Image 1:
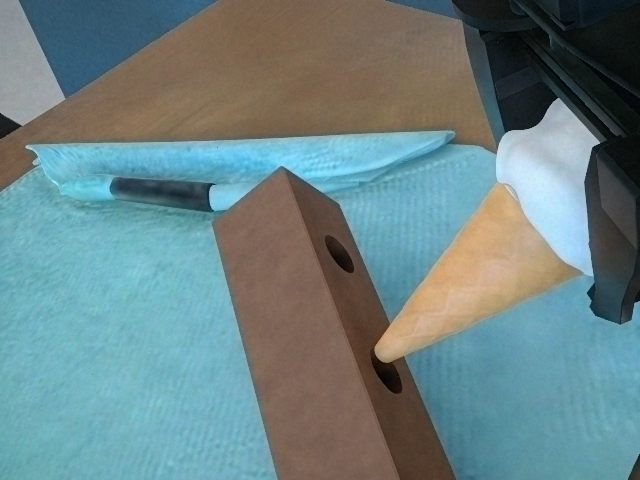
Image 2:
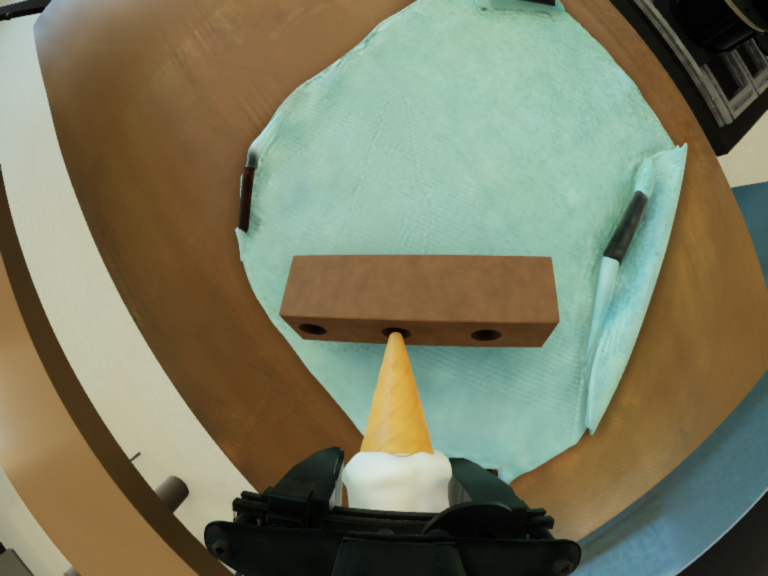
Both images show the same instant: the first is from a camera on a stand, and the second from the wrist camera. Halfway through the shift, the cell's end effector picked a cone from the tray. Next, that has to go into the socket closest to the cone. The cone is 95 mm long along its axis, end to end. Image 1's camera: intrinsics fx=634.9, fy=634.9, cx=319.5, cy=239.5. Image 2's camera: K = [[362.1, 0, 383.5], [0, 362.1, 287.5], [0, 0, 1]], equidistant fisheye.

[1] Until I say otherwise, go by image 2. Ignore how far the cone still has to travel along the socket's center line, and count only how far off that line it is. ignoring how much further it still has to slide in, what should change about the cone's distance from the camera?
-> make it farther

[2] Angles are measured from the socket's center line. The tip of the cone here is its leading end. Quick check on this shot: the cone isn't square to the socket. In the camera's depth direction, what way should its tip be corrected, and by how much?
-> Toward the camera, 2.9°

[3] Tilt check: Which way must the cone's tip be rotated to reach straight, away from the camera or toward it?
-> The tip must be rotated 2.9° toward the camera.

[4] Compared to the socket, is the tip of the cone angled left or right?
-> Left.

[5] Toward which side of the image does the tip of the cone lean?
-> Left

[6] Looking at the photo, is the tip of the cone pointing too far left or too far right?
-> It's pointing too far left.
